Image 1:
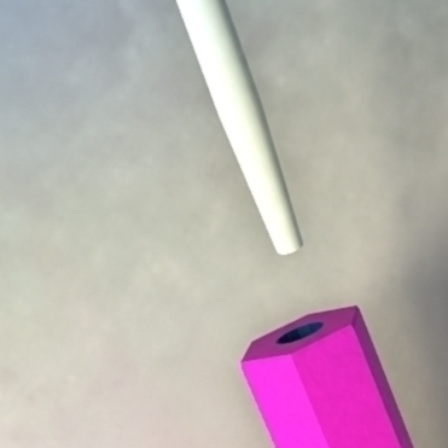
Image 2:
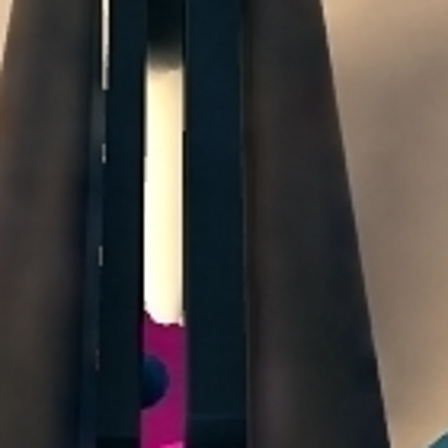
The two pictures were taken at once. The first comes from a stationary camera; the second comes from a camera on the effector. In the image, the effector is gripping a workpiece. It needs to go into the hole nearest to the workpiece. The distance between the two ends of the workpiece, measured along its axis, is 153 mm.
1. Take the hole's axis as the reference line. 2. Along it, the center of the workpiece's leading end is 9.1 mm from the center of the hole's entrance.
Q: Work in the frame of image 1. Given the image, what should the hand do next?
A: Swing the workpiece's back end 15 degrees away from the camera, pivoting on its leading end. Move the workpiece 2.7 mm left and 2.2 mm towards the camera. Then slide it straight in.
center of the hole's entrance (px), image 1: (299, 333)
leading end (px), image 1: (291, 250)
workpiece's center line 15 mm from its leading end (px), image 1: (249, 133)
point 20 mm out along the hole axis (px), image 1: (234, 173)
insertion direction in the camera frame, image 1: [0.35, 0.90, 0.26]
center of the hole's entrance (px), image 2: (136, 381)
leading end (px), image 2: (166, 307)
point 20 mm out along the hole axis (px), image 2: (129, 260)
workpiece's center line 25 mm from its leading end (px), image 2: (166, 218)
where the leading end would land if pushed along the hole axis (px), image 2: (168, 360)
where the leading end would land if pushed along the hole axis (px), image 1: (319, 320)
